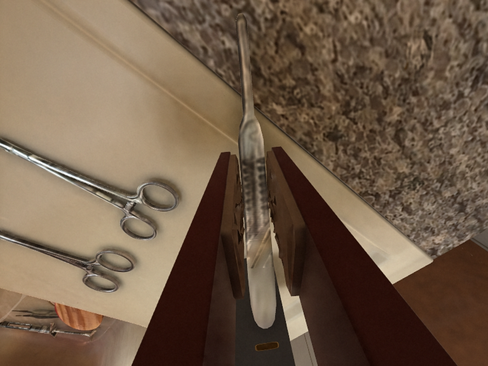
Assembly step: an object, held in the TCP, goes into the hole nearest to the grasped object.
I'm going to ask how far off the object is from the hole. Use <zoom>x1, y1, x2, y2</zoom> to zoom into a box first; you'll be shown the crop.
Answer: <zoom>200, 236, 330, 366</zoom>
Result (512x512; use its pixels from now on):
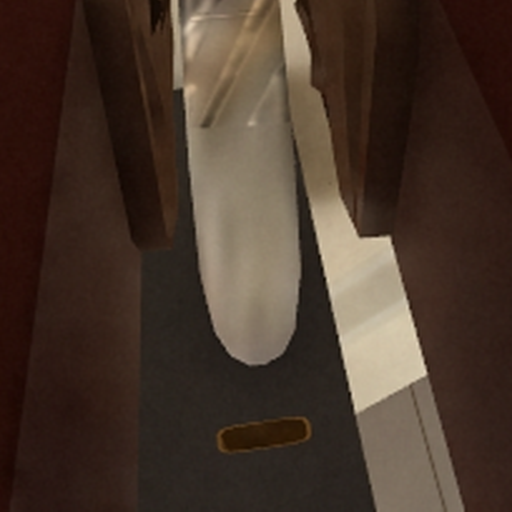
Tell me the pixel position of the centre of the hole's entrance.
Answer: [263, 434]
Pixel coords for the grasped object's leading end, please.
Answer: [257, 360]
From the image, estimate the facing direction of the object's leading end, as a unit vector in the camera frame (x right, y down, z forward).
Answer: [0.09, 0.95, 0.31]
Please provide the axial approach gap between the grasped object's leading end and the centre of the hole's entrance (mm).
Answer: 29.5 mm
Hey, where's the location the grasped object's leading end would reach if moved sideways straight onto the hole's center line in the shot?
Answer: [232, 345]
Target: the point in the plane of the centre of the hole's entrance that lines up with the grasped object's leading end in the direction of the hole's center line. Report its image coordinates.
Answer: [285, 449]
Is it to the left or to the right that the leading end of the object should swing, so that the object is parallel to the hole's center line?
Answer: Right
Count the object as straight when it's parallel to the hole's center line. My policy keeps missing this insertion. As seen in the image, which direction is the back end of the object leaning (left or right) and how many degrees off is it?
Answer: Right, 10 degrees
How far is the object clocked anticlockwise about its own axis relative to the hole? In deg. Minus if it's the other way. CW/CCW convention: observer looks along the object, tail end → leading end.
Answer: -3
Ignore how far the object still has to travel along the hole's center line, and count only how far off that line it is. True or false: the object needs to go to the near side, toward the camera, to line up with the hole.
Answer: False
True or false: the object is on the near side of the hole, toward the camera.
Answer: True
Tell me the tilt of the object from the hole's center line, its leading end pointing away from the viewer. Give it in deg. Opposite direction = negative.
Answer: -9
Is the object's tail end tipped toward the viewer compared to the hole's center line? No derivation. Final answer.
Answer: No
